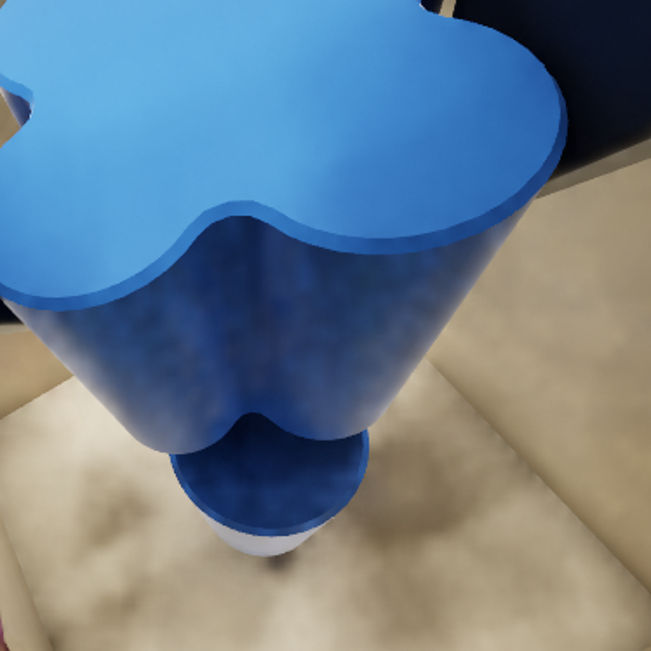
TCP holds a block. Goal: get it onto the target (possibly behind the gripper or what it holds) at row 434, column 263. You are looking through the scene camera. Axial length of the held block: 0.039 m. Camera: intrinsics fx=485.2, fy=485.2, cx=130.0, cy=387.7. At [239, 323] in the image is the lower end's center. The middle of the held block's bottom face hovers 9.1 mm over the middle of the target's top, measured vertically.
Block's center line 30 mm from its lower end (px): [220, 159]
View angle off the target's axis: 16 degrees
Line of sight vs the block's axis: 28 degrees
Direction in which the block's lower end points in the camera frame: [0.26, 0.35, 0.90]
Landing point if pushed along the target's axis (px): [240, 350]
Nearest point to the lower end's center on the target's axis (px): [264, 414]
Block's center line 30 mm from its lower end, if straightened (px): [229, 155]
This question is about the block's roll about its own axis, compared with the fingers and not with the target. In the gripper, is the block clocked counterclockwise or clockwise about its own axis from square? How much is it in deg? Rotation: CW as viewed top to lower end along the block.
Clockwise, 3 degrees
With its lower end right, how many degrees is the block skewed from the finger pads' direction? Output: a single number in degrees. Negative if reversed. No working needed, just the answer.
-4
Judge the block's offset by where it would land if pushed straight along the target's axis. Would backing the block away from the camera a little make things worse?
Yes
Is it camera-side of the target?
No.
